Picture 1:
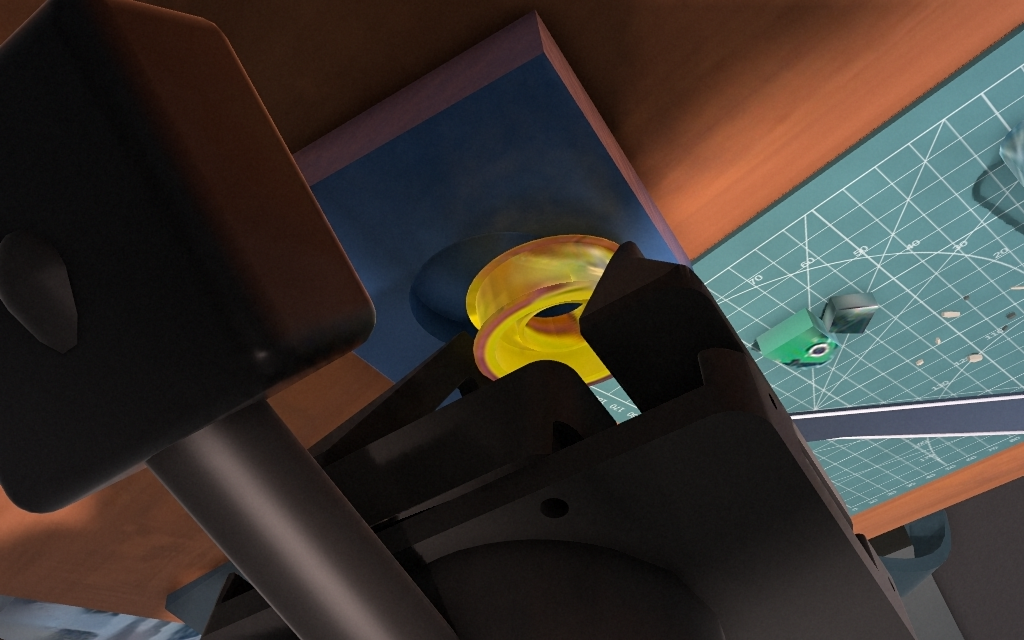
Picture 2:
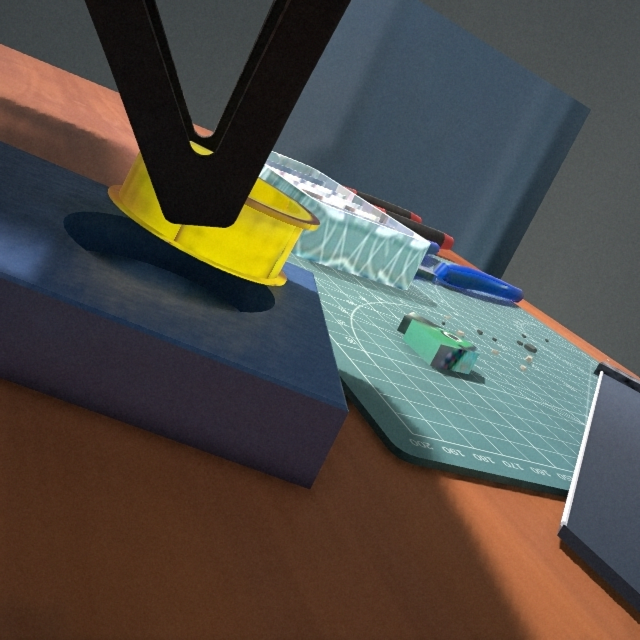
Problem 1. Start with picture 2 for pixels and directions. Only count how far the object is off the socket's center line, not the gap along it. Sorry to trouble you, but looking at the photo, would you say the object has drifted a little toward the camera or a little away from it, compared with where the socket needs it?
away
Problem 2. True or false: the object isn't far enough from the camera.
False
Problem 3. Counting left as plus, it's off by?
-4 mm
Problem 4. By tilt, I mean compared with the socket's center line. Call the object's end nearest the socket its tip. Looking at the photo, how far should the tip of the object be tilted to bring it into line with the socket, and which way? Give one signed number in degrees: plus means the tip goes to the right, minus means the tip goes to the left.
5.0°
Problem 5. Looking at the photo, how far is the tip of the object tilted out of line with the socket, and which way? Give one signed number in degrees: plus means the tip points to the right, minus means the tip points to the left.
-5.0°
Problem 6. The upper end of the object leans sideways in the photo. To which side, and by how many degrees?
Right, 5.0°
